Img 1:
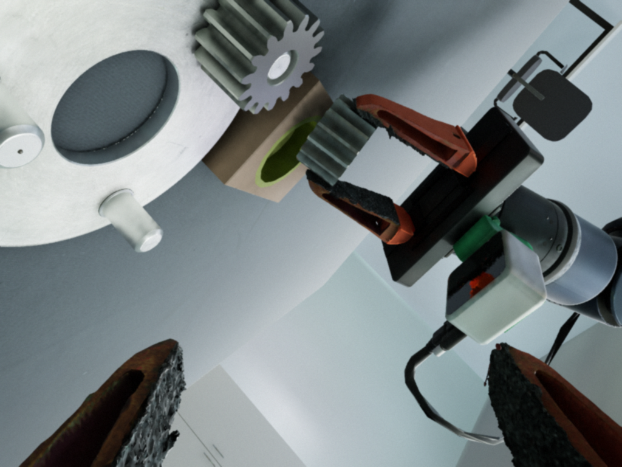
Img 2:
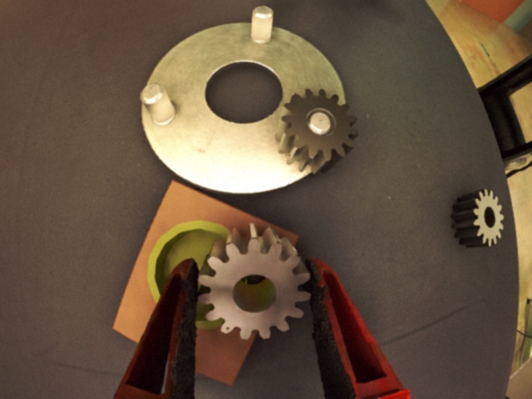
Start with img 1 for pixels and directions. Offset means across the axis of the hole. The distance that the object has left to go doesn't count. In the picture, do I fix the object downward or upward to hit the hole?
Fix it downward in the picture.
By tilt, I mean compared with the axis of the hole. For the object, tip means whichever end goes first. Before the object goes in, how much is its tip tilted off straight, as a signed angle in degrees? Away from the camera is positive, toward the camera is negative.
-14.6°
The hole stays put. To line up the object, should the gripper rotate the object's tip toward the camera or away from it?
Rotate the tip 14.6° away from the camera.
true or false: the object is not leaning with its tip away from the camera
true
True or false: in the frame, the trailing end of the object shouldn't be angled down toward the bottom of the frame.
False
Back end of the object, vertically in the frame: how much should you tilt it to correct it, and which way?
7.1°, down
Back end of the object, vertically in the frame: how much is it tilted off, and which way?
7.1°, up
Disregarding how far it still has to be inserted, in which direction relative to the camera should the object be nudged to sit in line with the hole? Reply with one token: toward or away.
away
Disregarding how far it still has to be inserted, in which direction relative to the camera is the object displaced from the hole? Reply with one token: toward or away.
toward
